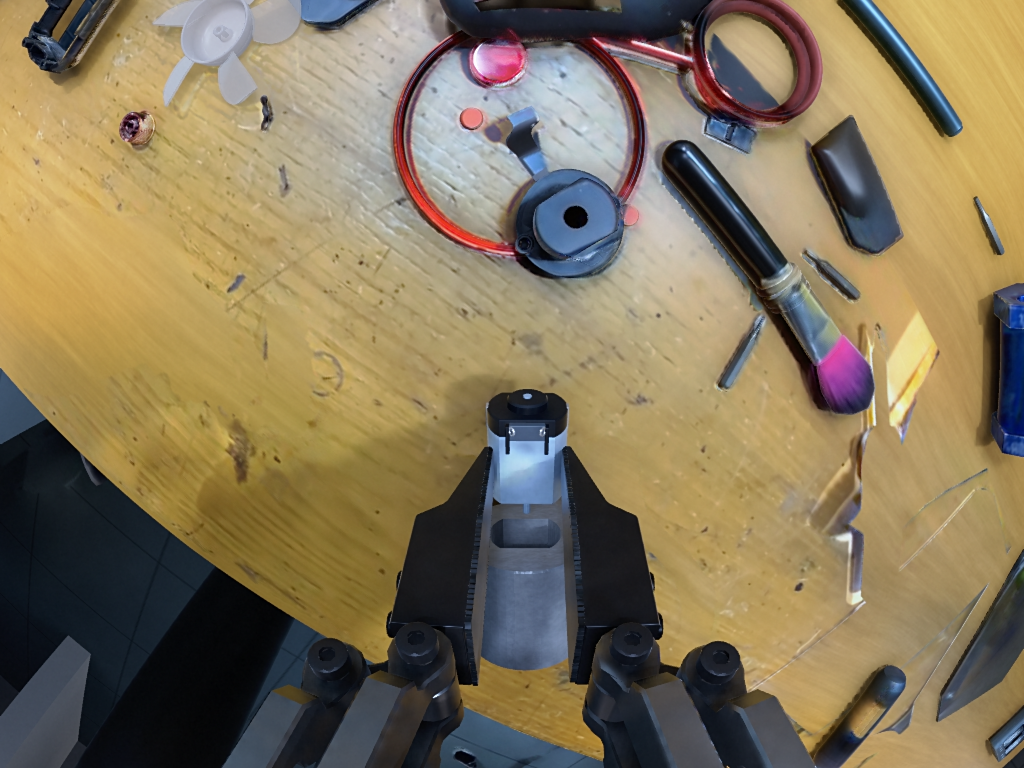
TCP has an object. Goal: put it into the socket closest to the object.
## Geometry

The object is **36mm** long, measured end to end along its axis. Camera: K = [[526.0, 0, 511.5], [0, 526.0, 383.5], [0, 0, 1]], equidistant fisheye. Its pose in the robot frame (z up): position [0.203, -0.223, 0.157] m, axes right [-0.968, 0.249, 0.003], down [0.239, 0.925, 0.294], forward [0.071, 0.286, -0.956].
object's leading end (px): [526, 512]
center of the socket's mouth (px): [525, 532]
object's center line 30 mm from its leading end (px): [527, 417]
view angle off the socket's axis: 57 deg
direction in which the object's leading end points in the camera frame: [0.01, 0.90, 0.43]
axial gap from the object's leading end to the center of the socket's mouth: 9 mm
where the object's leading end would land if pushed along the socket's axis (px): [526, 538]
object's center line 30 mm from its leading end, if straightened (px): [525, 410]

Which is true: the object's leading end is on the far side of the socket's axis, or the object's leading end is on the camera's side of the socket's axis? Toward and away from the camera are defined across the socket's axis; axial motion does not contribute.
camera's side

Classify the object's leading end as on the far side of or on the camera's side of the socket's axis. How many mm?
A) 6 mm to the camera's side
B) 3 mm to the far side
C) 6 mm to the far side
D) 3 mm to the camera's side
D

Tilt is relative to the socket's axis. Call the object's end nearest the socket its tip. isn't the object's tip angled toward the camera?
no

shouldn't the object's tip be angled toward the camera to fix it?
yes

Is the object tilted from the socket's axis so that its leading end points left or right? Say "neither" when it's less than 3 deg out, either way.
neither

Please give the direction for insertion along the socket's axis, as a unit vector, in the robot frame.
[0.23, 0.97, 0.00]

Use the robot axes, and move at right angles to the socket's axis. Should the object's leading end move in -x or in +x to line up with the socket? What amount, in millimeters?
0 mm

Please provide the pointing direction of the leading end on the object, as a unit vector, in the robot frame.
[0.24, 0.96, -0.14]
